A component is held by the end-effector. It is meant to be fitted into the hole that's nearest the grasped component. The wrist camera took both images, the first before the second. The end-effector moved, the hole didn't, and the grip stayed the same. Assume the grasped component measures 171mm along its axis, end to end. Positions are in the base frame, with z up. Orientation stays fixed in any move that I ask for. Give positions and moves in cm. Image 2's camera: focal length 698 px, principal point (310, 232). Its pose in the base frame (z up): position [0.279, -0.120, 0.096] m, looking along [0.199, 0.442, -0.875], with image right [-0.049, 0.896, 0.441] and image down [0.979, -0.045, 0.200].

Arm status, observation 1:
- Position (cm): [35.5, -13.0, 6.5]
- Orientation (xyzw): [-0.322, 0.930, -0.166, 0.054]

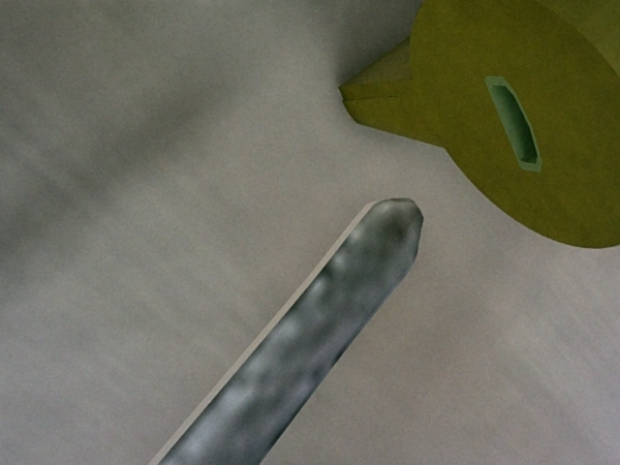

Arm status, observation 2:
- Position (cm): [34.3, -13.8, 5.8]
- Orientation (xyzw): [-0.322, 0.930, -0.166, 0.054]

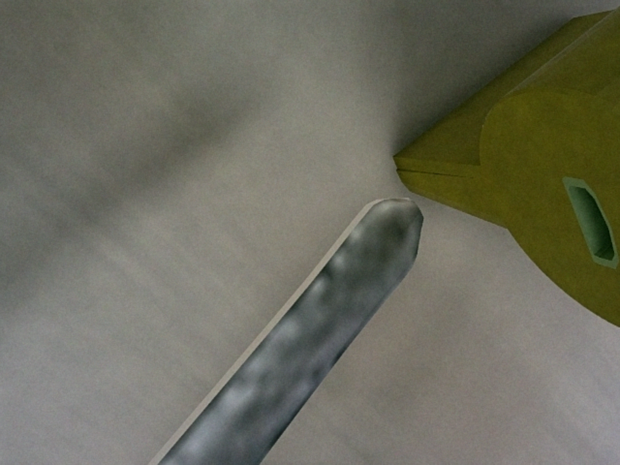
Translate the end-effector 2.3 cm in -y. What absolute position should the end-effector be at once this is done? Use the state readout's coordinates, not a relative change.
[34.3, -16.1, 5.8]
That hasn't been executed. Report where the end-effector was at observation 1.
[35.5, -13.0, 6.5]
